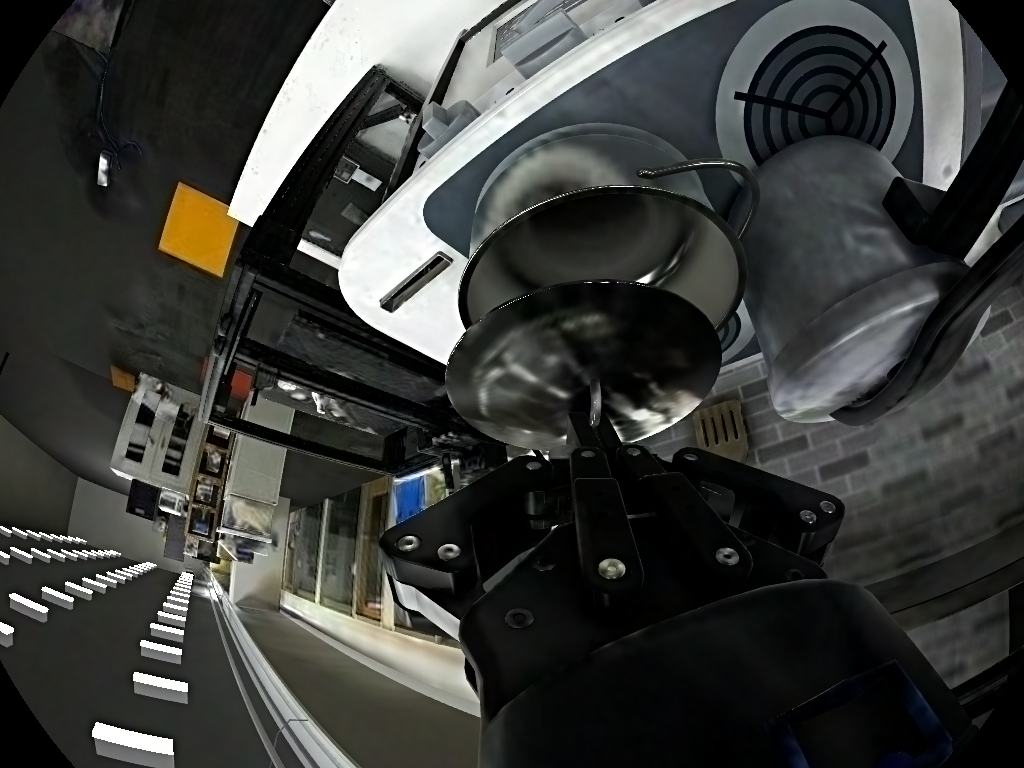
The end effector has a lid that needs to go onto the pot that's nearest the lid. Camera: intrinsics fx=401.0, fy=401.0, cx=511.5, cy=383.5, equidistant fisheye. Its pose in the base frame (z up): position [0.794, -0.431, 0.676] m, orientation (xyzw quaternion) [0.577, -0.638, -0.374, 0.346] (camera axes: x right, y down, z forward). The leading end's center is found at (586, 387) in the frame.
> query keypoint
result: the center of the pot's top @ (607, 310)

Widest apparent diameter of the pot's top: 291 px
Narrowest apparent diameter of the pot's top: 193 px
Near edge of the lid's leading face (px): (564, 281)
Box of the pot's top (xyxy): [458, 185, 747, 382]
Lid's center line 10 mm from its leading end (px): (588, 407)
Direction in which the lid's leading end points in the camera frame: [0.00, -0.81, 0.58]
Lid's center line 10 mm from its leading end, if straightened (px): (588, 408)
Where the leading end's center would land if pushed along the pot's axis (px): (581, 344)

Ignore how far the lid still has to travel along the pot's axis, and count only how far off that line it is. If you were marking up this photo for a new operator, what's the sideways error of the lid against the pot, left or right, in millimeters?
Left, 13 mm

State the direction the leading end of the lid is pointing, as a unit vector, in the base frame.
[-0.12, 0.00, -0.99]

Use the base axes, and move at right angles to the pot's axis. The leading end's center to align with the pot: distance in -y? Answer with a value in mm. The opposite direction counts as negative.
10

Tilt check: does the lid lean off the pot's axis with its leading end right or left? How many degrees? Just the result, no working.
1° left

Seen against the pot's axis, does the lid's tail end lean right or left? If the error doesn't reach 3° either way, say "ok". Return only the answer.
ok

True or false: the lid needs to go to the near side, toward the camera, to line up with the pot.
True

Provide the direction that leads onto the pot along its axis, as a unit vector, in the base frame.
[0.00, 0.00, -1.00]

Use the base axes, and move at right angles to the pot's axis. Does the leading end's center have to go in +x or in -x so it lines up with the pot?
+x

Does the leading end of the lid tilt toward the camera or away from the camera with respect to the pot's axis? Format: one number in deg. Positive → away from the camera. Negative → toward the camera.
7

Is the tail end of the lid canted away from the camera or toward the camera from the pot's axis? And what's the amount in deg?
7° toward
